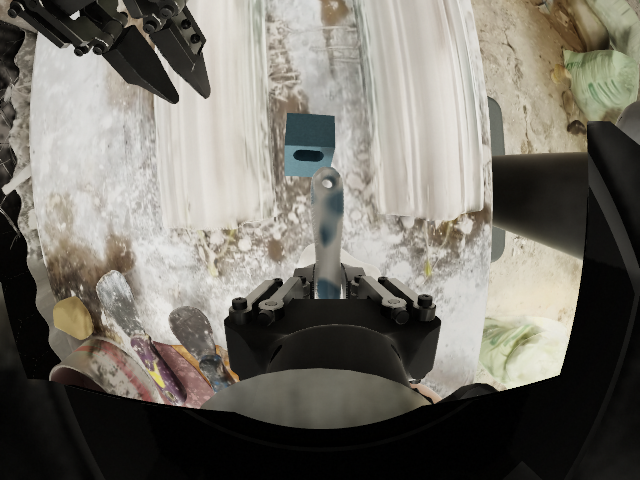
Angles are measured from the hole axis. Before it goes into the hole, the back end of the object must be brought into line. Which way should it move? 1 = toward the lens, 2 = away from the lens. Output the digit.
1
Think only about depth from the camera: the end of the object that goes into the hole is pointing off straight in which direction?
Toward the camera
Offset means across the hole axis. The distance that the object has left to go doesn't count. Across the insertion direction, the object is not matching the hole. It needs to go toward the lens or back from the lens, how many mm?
Back from the lens, 10.6 mm.
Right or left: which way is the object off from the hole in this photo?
It's off to the right.
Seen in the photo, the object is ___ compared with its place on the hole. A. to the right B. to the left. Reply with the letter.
A
